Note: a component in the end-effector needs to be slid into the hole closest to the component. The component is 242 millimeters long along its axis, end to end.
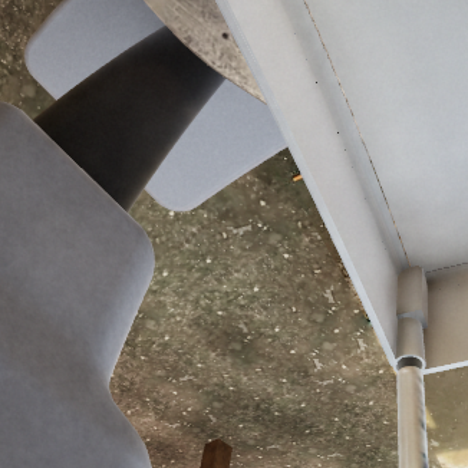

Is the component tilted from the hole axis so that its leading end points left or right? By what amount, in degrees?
1° right
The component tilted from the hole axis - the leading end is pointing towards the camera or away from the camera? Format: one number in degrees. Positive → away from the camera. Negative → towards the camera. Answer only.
-4
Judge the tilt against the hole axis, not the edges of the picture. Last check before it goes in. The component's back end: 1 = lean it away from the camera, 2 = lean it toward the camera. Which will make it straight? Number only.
2
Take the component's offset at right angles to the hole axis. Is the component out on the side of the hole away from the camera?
No
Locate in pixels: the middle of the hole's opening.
(409, 365)
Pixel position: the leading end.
(409, 374)
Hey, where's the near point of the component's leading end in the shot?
(409, 365)
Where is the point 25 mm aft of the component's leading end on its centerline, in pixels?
(411, 412)
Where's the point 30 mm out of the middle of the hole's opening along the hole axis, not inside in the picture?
(411, 408)
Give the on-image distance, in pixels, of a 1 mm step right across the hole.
1.8
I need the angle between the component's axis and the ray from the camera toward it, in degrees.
52
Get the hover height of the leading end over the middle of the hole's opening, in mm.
9.5
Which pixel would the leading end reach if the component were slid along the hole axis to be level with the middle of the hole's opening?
(409, 361)
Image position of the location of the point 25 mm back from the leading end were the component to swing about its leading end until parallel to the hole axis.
(412, 410)
